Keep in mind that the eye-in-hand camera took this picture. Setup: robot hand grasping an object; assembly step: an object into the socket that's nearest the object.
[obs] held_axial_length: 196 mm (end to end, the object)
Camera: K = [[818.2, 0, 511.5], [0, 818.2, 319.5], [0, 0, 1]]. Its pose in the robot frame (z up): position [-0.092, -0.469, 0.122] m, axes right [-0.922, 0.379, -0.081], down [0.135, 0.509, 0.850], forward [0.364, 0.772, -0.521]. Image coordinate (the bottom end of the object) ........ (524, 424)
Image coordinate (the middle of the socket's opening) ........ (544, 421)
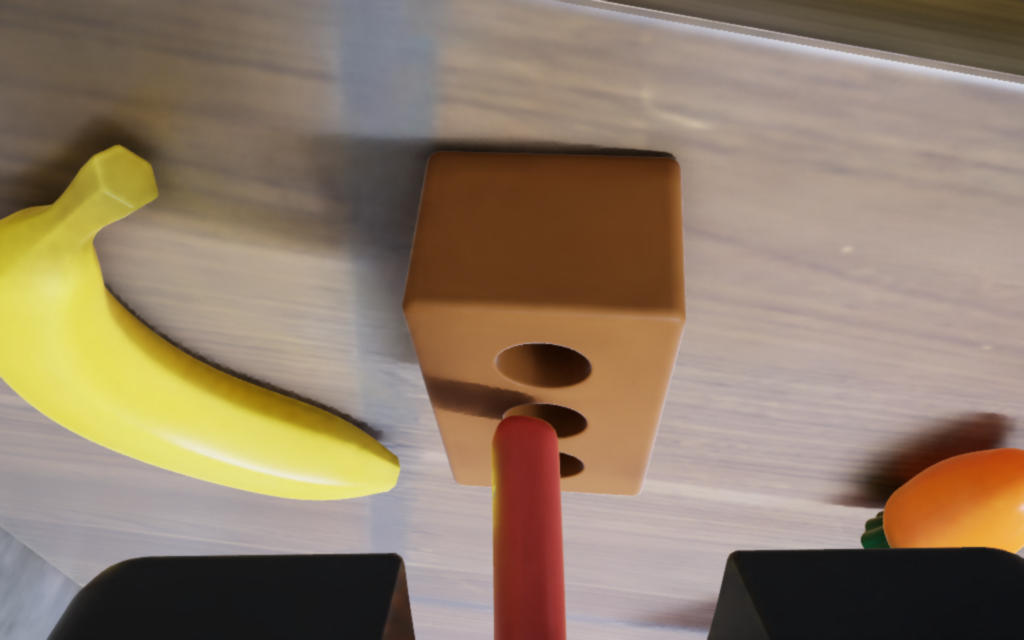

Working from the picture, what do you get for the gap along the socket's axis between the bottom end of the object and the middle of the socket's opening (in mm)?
4 mm
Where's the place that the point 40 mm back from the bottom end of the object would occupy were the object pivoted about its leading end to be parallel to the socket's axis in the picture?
(509, 604)
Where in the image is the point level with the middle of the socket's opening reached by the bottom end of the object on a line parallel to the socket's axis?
(525, 407)
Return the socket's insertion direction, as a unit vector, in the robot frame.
[0.00, 0.00, -1.00]
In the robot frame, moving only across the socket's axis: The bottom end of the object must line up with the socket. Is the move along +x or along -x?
-x
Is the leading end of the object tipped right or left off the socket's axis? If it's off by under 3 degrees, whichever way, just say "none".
none
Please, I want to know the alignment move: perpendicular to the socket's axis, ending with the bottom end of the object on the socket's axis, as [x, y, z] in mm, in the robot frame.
[-1.6, 8.2, 0.0]
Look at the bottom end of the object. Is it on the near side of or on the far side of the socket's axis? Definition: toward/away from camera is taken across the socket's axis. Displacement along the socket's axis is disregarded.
Near side
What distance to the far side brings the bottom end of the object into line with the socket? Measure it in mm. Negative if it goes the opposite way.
7
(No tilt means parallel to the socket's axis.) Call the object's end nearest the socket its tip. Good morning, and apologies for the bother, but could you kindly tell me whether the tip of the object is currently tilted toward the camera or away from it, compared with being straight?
Away
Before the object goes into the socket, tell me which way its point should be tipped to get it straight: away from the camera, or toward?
Toward
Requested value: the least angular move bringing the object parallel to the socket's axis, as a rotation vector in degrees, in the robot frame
[-9, 5, 0]
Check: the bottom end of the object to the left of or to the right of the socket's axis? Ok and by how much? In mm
Left, 5 mm
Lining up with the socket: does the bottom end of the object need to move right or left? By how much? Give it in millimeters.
Right, 5 mm
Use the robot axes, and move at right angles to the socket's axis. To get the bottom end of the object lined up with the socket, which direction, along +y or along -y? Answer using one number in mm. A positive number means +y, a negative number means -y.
8
